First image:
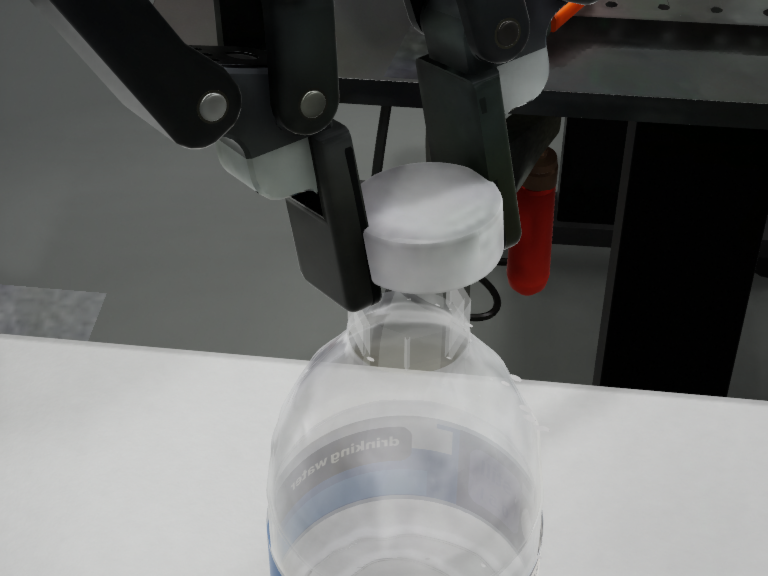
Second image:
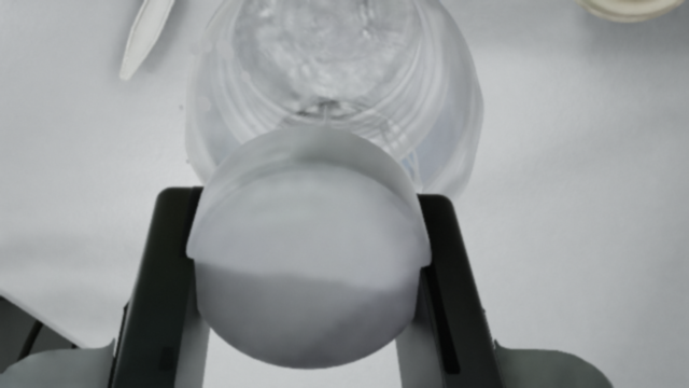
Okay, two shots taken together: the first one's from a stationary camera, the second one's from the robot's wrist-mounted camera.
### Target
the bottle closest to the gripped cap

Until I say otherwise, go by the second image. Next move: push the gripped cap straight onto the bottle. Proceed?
No. Tilt the gripped cap's tail end 7° toward the camera, pivoting on its leading end. Move the gripped cap 4.4 mm right. Then push it straight on.
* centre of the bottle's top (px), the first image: (408, 298)
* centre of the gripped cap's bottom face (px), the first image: (427, 252)
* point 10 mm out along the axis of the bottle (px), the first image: (409, 259)
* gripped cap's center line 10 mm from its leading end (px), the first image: (425, 208)
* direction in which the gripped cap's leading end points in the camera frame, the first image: [0.07, 0.81, 0.58]
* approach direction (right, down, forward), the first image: [0.00, 0.75, 0.66]
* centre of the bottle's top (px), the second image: (340, 199)
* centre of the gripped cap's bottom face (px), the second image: (309, 226)
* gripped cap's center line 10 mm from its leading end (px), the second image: (309, 266)
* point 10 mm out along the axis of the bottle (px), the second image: (343, 225)
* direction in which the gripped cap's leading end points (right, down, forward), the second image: [-0.04, -0.45, 0.89]
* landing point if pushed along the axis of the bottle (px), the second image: (310, 199)
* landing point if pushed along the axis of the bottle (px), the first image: (426, 290)
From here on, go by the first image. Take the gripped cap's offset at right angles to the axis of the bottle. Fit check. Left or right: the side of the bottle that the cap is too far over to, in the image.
Right
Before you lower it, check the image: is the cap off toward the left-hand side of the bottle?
No
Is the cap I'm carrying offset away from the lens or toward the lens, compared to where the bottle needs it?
It's offset away from the lens.
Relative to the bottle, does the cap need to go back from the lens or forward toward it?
Forward toward the lens, 2.6 mm.
